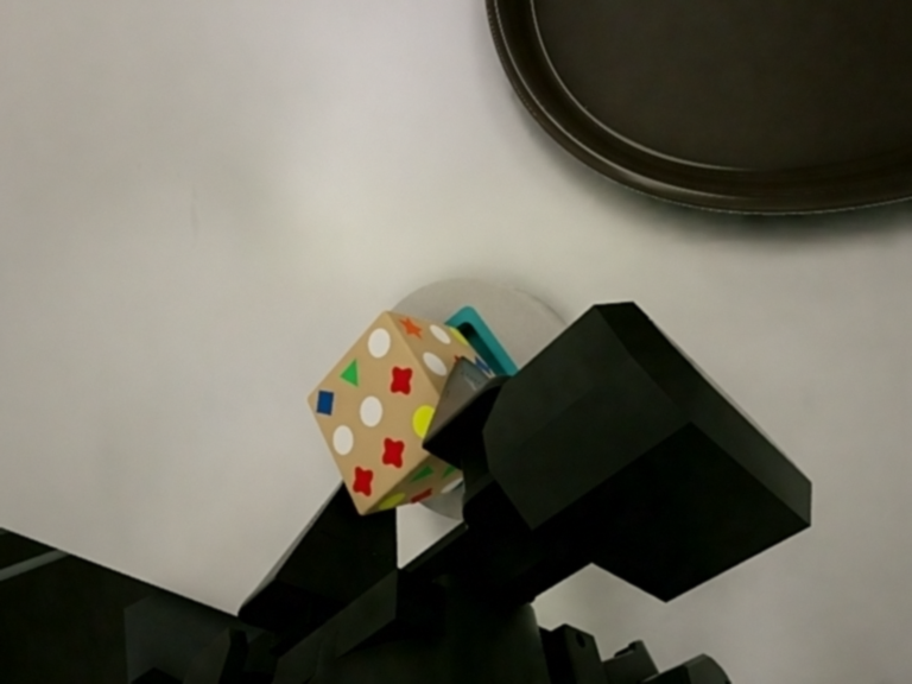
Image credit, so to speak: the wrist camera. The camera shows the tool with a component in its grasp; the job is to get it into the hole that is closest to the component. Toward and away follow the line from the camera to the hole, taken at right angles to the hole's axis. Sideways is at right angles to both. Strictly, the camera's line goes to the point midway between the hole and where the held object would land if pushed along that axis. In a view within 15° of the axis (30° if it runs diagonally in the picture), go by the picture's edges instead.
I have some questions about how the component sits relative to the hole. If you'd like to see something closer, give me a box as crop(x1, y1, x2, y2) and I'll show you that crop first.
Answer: crop(340, 220, 660, 540)
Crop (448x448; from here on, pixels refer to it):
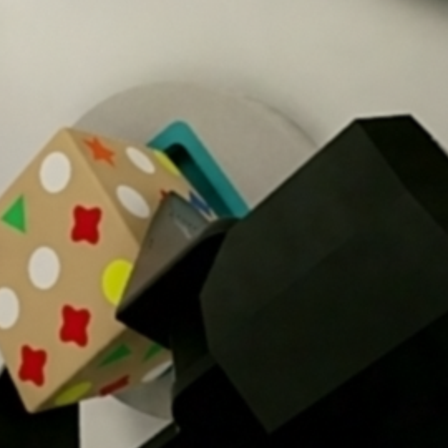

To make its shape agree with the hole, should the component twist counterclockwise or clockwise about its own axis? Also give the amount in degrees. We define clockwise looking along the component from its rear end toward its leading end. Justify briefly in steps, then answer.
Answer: Across its leading end, its midline runs from (117, 206) to (207, 330)
Matched to the hole, that would run from (124, 200) to (199, 337)
So it's rolled about 8° counterclockwise
Final answer: Clockwise, 8 degrees

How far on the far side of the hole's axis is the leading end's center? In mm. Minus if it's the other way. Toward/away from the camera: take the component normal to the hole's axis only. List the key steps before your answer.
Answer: Leading end at (159, 264), hole at (165, 252)
Gap along the axis ≈ 6.8 mm
Pushed straight in, it lands at (168, 261)
Its miss has a component of 0.2 px toward the camera
Scale that way ≈ 2.48 px/mm
Offset = 0.2 / 2.48 = 0.1 mm
Final answer: -0.1

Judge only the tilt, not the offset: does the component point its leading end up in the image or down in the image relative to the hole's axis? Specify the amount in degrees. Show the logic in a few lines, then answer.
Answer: Leading end at (159, 264)
50 mm back along its center line: (60, 268)
If it were straight, that would be at (76, 296)
The difference has a component of 31.6 px up in the image
At about 3.67 px/mm, that's 31.6 / 3.67 = 8.6 mm
Its rear end leans asin(8.6 / 50) = 10° that way, so its leading end points down in the image
Final answer: Down, 10 degrees

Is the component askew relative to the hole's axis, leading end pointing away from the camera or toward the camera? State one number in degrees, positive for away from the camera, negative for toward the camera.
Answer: -3

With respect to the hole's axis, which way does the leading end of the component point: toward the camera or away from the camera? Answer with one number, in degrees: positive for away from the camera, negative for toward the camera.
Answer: -3
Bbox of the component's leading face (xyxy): [73, 151, 265, 382]
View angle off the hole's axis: 28 degrees
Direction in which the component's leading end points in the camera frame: [0.55, 0.11, 0.83]
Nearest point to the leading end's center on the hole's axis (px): (156, 255)
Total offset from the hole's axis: 3.5 mm
